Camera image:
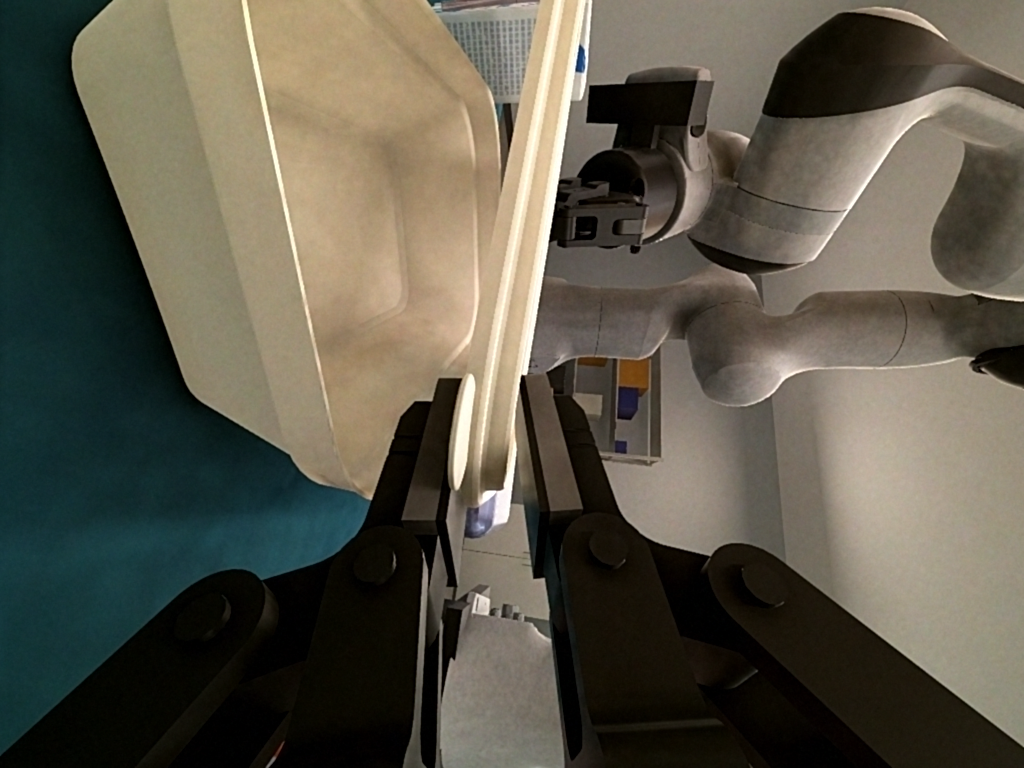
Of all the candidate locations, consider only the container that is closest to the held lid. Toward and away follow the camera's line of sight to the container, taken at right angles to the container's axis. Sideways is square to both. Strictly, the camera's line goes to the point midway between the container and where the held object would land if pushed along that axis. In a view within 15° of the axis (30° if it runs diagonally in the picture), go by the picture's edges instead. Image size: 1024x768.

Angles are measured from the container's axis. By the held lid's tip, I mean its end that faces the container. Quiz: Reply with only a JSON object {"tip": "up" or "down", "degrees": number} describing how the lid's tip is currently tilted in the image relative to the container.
{"tip": "up", "degrees": 6}
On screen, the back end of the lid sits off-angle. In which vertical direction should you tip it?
Up
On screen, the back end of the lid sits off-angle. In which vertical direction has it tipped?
Down
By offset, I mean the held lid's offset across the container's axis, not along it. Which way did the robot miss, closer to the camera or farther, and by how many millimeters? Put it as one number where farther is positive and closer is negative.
-7.1 mm
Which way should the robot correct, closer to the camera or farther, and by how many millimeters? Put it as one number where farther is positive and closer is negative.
+7.1 mm
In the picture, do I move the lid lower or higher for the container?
Move it lower in the picture.
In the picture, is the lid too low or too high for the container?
It's too high in the picture.
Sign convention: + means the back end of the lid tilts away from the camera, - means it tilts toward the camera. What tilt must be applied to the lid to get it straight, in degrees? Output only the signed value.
-4
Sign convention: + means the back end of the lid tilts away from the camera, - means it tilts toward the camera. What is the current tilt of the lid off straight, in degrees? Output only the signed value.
+4
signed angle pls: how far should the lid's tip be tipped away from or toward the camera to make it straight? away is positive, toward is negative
+4°
